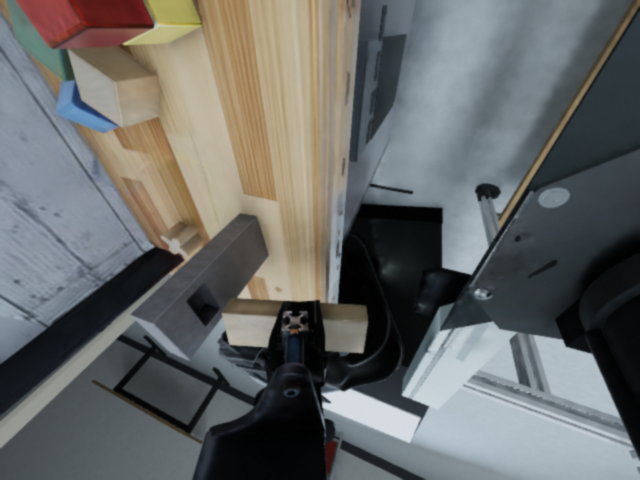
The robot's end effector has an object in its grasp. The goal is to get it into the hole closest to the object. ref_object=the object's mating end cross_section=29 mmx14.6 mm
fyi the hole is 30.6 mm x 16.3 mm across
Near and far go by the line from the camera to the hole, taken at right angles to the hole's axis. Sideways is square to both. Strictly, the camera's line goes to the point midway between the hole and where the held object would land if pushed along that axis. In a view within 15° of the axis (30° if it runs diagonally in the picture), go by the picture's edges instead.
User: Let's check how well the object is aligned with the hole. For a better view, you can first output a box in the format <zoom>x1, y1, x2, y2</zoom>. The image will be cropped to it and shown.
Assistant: <zoom>110, 190, 400, 480</zoom>
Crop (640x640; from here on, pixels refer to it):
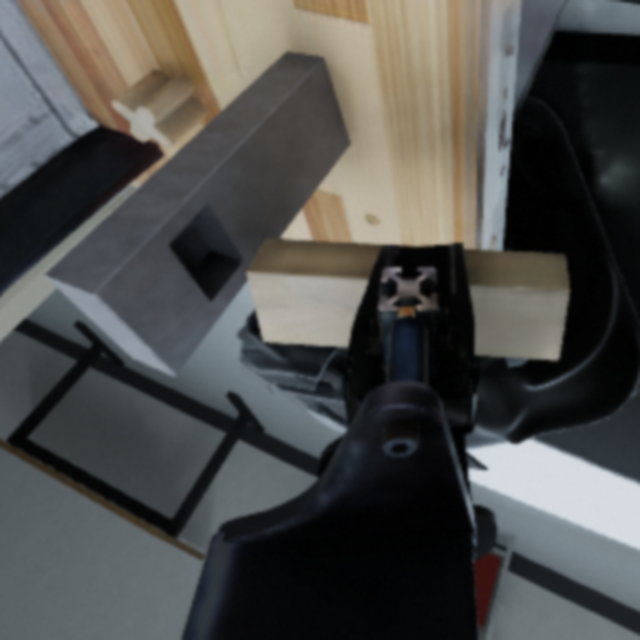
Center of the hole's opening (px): (209, 253)
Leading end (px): (263, 290)
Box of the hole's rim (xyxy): [168, 202, 243, 302]
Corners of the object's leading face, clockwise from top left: (265, 236), (280, 305), (261, 342), (244, 272)
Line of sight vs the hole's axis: 50°
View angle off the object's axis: 67°
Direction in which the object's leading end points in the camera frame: [-1.00, -0.05, 0.07]
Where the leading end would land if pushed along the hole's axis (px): (209, 271)
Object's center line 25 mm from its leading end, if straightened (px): (334, 314)
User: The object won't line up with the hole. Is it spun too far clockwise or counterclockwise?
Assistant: It's spun 13° too far clockwise.
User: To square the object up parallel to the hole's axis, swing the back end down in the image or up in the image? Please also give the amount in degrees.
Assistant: 13° down
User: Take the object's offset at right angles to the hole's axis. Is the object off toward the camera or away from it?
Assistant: away
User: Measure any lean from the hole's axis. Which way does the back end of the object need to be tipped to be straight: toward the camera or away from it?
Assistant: The back end needs to be tipped toward the camera.
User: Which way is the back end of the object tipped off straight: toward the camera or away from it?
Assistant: The back end is tipped away from the camera.
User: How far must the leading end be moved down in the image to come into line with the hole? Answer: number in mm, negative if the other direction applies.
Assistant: -4.8
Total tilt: 17°
